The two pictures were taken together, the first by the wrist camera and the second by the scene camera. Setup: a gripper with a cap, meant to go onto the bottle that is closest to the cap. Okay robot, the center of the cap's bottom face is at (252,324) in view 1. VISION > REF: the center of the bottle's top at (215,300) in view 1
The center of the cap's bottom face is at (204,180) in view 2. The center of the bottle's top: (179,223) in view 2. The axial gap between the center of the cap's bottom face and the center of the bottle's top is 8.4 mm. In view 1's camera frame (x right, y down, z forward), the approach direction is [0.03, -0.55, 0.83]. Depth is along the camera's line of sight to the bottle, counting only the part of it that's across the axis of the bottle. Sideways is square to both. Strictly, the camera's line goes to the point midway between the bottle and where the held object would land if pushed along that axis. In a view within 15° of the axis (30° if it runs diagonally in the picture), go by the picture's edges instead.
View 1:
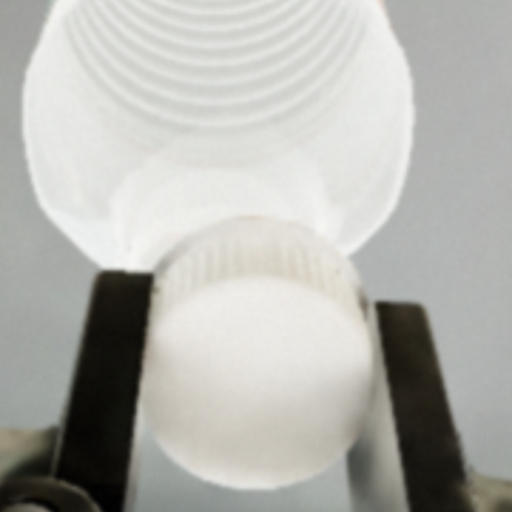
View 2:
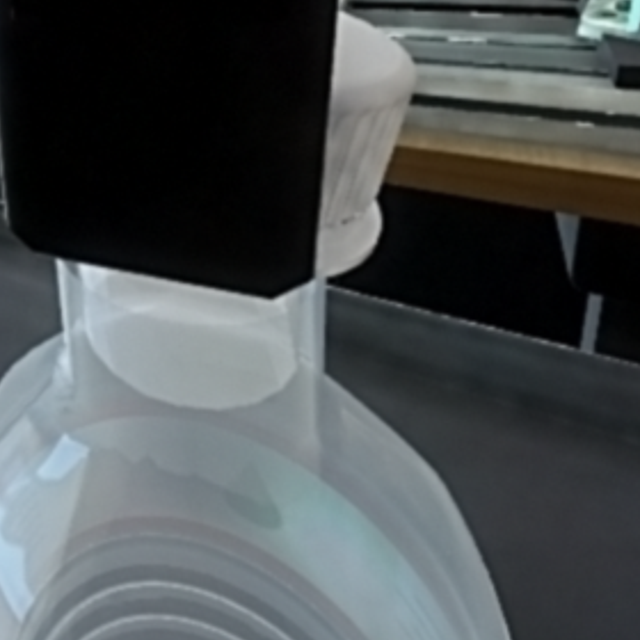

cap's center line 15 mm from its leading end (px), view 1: (256,383)
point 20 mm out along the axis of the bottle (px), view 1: (214,405)
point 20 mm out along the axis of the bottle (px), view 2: (170,53)
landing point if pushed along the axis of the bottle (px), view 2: (207,252)
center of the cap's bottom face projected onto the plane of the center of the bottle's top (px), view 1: (250,283)
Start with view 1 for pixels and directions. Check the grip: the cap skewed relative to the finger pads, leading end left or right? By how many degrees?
left, 1°
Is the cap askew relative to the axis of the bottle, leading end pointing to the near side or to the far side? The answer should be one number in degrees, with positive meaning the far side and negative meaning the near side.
11
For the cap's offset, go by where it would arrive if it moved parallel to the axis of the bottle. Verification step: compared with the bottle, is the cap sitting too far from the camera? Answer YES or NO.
NO
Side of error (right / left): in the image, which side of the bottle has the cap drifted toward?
Right
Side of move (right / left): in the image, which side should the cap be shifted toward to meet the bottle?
Left
